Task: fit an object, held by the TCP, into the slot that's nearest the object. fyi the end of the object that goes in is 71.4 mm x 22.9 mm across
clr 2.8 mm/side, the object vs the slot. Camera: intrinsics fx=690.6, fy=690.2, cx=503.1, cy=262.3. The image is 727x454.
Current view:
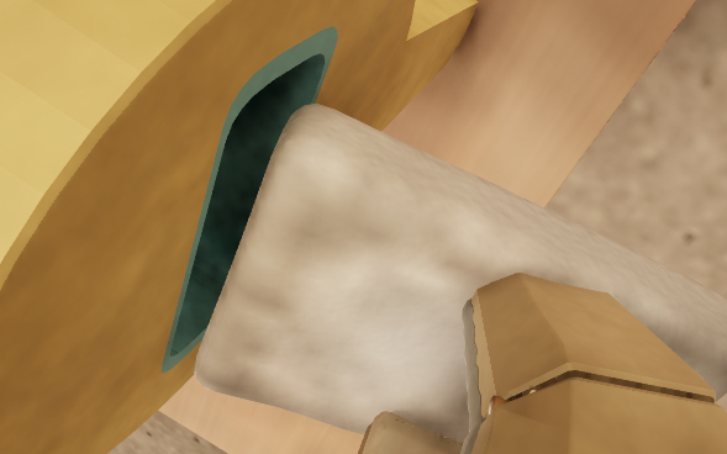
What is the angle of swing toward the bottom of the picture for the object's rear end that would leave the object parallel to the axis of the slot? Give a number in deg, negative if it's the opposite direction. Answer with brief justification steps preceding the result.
Leading end at [235, 251]
30 mm back along its center line: [377, 302]
If it were straight, that would be at [362, 334]
The difference has a component of 35.1 px toward the top of the picture
At about 4.9 px/mm, that's 35.1 / 4.9 = 7.2 mm
Its rear end leans asin(7.2 / 30) = 14° that way, so its leading end points toward the bottom of the picture
Answer: 14
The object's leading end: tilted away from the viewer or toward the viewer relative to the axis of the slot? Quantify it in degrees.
toward, 13°
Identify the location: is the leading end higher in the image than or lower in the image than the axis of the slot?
lower
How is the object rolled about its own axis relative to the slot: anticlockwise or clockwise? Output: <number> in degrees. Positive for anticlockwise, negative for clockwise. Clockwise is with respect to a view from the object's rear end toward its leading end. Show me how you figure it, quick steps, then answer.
Across its leading end, its midline runs from [222, 282] to [248, 223]
Matched to the slot, that would run from [221, 284] to [248, 221]
So it's rolled about 4° clockwise
Answer: -4
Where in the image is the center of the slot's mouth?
[240, 222]
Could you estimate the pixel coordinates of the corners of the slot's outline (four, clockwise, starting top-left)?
[236, 102], [334, 42], [242, 292], [163, 369]
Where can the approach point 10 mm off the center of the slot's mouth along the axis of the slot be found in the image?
[282, 250]
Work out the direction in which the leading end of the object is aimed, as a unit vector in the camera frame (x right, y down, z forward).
[-0.88, -0.36, -0.32]
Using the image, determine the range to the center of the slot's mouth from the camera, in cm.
14.8 cm
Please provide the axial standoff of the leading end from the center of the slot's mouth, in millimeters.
2.8 mm
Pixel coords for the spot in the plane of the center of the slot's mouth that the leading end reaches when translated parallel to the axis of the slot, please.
[223, 243]
